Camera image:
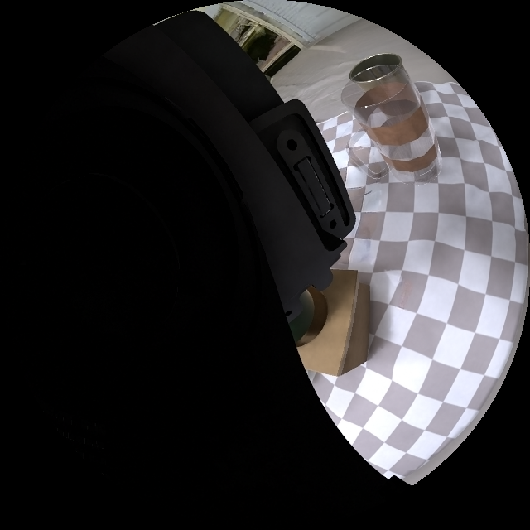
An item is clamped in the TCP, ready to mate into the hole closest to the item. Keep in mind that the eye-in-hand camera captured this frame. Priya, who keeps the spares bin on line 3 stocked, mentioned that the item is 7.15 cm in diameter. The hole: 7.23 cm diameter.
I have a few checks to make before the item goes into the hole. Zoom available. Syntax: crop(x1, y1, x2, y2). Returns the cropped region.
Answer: crop(210, 240, 360, 390)
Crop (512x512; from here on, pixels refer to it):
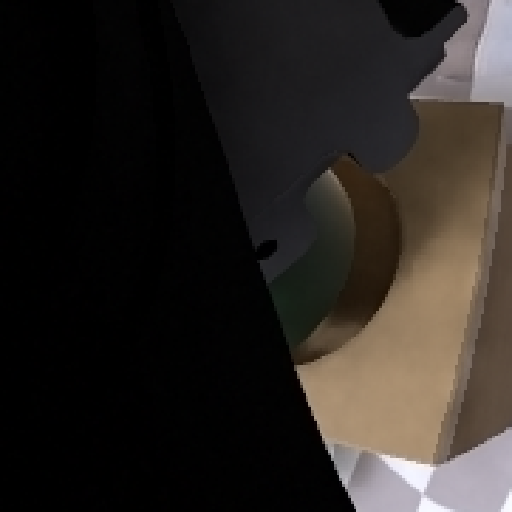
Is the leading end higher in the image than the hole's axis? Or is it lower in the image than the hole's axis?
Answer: lower
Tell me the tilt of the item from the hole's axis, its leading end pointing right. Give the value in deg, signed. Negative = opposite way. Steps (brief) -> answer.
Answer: Leading end at (237, 256)
10 mm back along its center line: (218, 241)
If it were straight, that would be at (222, 245)
The difference has a component of 3.6 px left
At about 3.37 px/mm, that's 3.6 / 3.37 = 1.1 mm
Its back end leans asin(1.1 / 10) = 6° that way, so its leading end points right
=> 6
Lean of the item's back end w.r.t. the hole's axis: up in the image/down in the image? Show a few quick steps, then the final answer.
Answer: Leading end at (237, 256)
10 mm back along its center line: (218, 241)
If it were straight, that would be at (222, 245)
The difference has a component of 5.3 px up in the image
At about 3.38 px/mm, that's 5.3 / 3.38 = 1.6 mm
Its back end leans asin(1.6 / 10) = 9° that way, so its leading end points down in the image
=> up
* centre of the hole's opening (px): (279, 246)
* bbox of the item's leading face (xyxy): [137, 151, 354, 376]
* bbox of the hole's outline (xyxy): [170, 136, 401, 368]
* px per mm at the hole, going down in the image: 3.2
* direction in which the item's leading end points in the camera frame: [0.55, 0.60, 0.57]
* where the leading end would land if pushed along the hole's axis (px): (247, 264)
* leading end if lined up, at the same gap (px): (269, 238)
